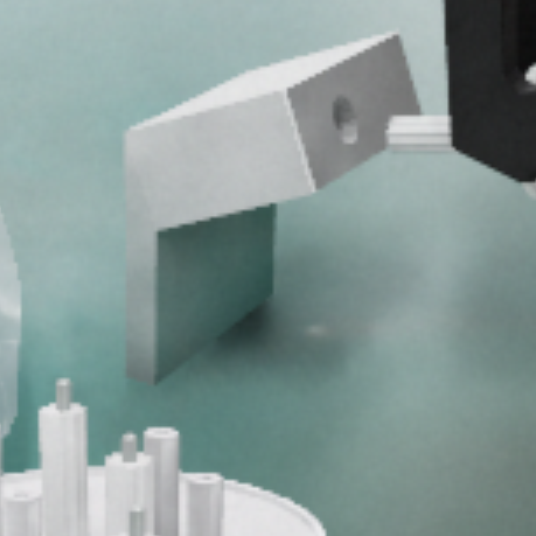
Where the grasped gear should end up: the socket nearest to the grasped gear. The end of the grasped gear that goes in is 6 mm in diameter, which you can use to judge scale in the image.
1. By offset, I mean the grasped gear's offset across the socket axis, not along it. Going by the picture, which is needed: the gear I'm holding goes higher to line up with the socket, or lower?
higher
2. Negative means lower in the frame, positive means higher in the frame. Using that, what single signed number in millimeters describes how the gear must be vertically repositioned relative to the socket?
+4 mm
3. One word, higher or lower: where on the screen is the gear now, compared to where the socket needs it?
lower
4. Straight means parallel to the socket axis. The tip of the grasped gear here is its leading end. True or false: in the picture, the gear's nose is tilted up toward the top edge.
True
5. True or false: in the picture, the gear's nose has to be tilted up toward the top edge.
False
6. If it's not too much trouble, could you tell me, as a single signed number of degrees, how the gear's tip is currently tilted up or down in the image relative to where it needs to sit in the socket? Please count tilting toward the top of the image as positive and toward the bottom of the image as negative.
+12°
